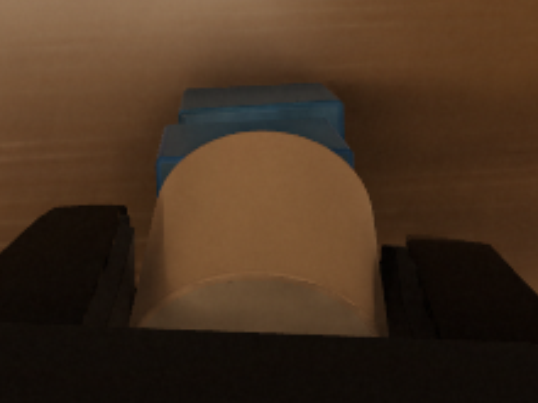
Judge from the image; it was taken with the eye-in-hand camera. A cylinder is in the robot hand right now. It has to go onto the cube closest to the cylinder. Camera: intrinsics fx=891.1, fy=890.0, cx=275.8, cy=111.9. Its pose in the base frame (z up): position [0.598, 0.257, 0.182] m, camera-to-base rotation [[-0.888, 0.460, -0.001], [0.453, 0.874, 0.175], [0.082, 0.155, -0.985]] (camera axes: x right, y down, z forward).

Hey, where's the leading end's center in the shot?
(263, 223)
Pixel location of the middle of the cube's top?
(257, 247)
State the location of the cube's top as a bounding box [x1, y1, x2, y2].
[152, 147, 357, 344]
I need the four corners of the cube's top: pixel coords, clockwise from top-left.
(152, 156), (354, 147), (357, 333), (161, 344)
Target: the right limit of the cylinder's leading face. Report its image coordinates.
(372, 208)
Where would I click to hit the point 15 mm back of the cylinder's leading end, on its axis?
(261, 296)
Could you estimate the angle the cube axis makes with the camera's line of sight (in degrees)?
18
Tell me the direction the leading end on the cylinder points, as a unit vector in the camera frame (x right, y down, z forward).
[0.01, -0.48, 0.88]
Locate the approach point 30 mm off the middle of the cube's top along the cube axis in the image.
(273, 328)
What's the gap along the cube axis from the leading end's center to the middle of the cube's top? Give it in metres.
0.0086 m
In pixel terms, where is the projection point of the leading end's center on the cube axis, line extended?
(261, 266)
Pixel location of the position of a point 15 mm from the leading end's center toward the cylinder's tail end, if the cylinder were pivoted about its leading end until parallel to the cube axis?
(272, 258)
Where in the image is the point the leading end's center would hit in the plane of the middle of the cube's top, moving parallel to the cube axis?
(259, 206)
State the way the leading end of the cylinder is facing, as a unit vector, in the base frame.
[-0.23, -0.26, -0.94]
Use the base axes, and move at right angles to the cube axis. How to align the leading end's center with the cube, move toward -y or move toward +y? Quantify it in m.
0.0052 m +y
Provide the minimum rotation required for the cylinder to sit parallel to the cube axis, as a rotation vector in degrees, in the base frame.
[15, -13, 0]
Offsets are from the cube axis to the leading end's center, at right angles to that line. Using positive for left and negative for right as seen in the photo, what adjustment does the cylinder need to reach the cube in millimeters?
+1.6 mm
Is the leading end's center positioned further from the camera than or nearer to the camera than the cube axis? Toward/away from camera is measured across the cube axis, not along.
Nearer
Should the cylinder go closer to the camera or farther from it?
Farther
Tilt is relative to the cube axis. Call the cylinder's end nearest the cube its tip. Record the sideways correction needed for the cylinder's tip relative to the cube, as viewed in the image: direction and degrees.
Left, 9°
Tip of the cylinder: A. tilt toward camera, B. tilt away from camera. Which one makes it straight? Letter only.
B
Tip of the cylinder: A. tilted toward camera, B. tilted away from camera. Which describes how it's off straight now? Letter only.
A
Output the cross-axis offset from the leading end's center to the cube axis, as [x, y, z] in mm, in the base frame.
[3.0, 5.2, 0.0]
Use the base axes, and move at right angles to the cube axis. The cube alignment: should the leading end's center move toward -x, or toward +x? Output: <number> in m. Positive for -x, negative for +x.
-0.0030
